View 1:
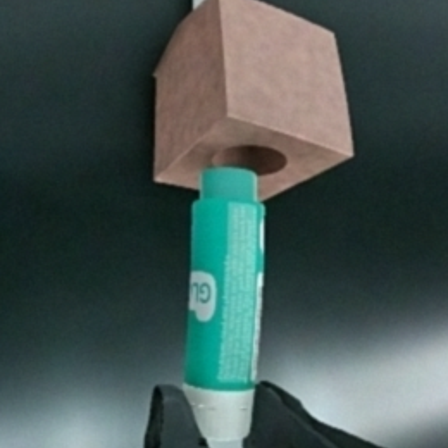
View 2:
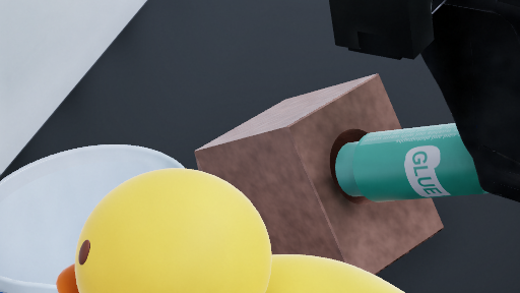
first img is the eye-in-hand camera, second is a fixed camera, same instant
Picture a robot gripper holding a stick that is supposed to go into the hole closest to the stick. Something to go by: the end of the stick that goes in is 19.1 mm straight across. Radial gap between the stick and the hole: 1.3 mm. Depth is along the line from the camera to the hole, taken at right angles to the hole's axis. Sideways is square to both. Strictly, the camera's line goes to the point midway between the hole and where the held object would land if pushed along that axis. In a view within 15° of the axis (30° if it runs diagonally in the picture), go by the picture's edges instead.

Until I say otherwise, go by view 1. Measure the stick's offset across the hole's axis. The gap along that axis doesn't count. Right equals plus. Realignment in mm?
6 mm

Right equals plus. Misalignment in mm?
-6 mm

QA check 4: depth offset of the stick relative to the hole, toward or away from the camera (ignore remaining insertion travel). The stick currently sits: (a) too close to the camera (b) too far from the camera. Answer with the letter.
a

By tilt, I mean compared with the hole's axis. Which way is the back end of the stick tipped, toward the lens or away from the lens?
Away from the lens

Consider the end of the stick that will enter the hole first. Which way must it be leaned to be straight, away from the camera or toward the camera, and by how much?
Away from the camera, 8°

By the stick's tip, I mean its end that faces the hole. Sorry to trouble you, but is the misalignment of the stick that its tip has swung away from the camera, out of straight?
No
